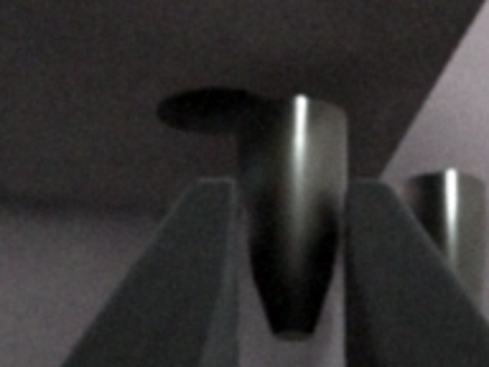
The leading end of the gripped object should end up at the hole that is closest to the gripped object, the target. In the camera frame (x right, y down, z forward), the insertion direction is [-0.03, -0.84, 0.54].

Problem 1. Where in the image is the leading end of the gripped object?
(291, 113)
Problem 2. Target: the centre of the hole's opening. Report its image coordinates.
(214, 111)
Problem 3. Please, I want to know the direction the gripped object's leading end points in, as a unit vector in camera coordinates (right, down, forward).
[-0.01, -0.86, 0.51]
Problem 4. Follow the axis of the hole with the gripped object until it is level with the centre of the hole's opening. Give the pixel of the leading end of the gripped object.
(290, 89)
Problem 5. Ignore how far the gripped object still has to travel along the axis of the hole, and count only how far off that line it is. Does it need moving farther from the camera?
Yes.
